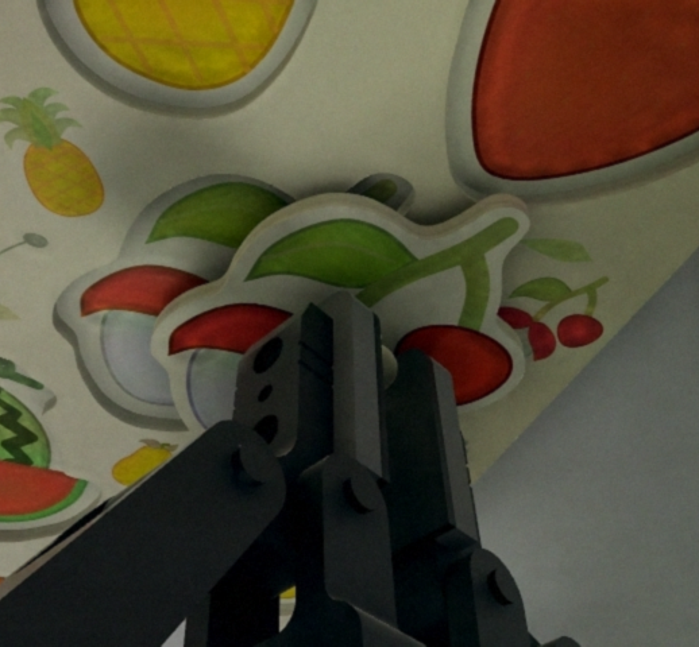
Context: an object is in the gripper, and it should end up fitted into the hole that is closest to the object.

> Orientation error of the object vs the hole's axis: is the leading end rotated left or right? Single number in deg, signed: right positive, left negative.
1.1
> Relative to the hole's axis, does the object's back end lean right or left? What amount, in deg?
1.1° left
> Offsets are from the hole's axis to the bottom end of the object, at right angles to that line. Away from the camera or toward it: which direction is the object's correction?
Away from the camera.
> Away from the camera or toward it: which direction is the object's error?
Toward the camera.
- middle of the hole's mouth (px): [239, 311]
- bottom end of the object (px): [339, 326]
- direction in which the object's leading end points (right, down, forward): [0.04, -0.68, 0.73]
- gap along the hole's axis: 4.2 mm
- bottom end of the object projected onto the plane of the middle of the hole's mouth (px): [339, 310]
